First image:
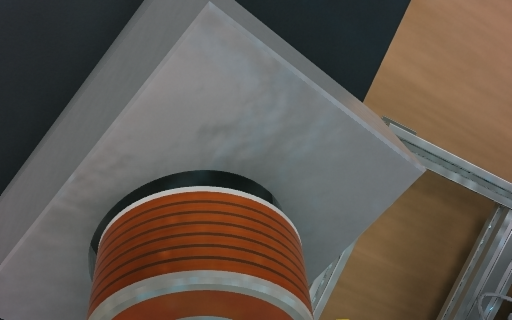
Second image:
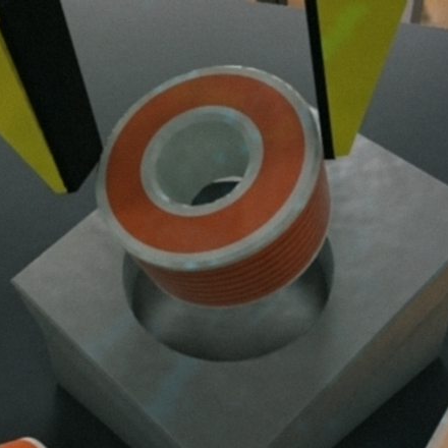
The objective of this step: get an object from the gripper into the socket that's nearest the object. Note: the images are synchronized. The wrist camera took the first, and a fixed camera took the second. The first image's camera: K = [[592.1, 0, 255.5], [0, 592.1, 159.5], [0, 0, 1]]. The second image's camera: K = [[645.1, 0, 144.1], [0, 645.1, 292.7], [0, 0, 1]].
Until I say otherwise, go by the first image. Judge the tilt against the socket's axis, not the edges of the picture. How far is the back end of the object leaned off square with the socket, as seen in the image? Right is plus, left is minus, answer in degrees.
-12°
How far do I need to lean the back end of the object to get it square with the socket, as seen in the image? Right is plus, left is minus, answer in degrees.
12°
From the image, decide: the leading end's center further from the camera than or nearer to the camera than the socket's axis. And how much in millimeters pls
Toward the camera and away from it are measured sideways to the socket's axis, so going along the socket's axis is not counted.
nearer, 7 mm
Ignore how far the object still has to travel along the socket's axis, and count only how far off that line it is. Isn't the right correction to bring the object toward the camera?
No
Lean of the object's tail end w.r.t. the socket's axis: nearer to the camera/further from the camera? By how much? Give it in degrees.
further, 6 deg
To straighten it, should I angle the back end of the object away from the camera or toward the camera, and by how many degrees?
Toward the camera, 6 degrees
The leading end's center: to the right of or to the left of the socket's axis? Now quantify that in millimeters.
right, 2 mm
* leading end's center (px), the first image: (201,256)
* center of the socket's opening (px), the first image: (192,254)
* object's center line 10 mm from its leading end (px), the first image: (201,294)
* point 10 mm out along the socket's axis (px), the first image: (200,283)
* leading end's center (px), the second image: (228,216)
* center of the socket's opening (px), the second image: (225,264)
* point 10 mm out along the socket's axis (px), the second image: (223,240)
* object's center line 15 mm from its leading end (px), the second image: (211,181)
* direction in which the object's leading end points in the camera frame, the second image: [0.35, 0.36, 0.87]
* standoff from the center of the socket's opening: 9 mm
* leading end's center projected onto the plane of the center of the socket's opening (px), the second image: (230,238)
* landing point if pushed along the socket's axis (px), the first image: (194,230)
